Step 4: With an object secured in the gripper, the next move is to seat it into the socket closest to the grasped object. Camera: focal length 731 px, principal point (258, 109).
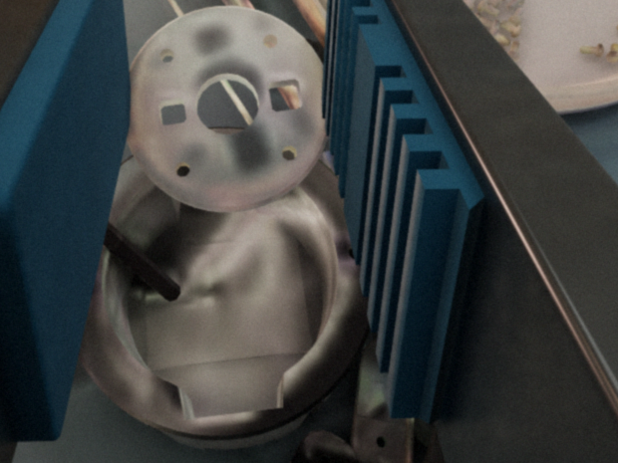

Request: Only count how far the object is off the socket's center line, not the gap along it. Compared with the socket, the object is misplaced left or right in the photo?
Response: Right

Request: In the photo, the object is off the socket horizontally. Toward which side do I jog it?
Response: The left side

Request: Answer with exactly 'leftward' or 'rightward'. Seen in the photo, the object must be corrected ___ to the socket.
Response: leftward

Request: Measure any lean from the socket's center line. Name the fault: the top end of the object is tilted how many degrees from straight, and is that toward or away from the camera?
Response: 14 degrees toward the camera

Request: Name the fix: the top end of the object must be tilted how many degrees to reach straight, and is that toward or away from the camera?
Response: 14 degrees away from the camera

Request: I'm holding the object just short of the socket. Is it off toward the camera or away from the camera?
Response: It's off away from the camera.
